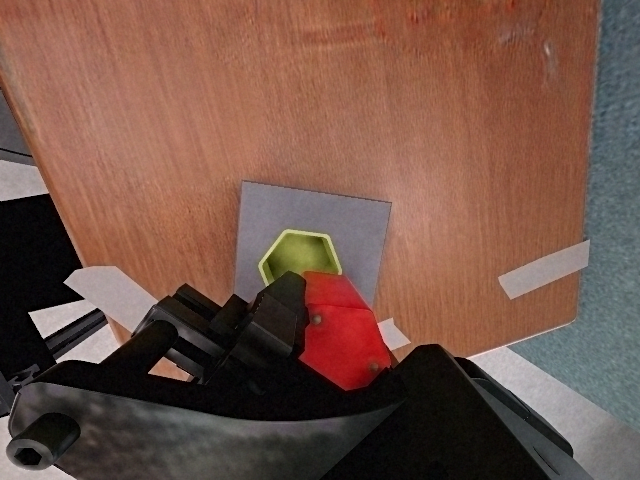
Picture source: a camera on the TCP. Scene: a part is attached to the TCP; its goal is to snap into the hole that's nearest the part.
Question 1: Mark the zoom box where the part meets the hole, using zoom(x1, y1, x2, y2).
zoom(210, 200, 400, 390)
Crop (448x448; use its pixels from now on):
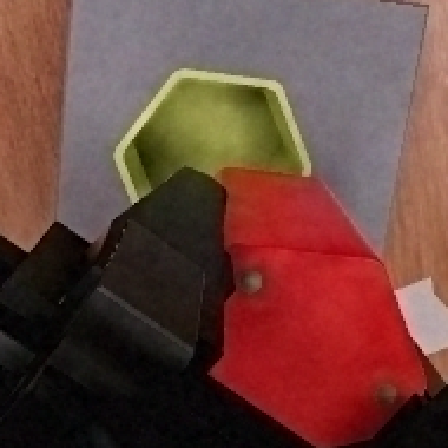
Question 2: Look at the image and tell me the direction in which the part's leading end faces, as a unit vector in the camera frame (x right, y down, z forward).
[-0.09, -0.13, 0.99]
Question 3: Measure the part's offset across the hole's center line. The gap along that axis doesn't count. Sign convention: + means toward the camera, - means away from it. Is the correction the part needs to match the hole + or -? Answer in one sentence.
The correction is +.
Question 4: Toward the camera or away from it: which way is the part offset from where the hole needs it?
Away
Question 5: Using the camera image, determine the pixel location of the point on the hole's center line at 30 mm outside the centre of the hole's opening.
(228, 213)
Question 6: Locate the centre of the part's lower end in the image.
(256, 256)
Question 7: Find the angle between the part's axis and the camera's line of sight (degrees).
26°
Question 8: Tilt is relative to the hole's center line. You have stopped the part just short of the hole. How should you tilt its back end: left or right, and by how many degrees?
Right, 4°
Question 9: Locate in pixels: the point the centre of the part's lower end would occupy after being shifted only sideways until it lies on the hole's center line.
(221, 188)
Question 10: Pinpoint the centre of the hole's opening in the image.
(213, 163)
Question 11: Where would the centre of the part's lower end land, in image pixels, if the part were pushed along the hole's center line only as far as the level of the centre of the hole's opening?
(244, 224)
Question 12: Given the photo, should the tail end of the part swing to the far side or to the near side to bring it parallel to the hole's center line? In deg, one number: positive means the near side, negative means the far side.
-4
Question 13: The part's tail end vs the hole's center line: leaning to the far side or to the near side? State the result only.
near side
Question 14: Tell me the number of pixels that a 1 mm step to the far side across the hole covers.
3.9
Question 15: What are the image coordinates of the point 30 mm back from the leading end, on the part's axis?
(272, 340)
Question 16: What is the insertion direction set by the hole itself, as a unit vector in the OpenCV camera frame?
[-0.18, -0.18, 0.97]
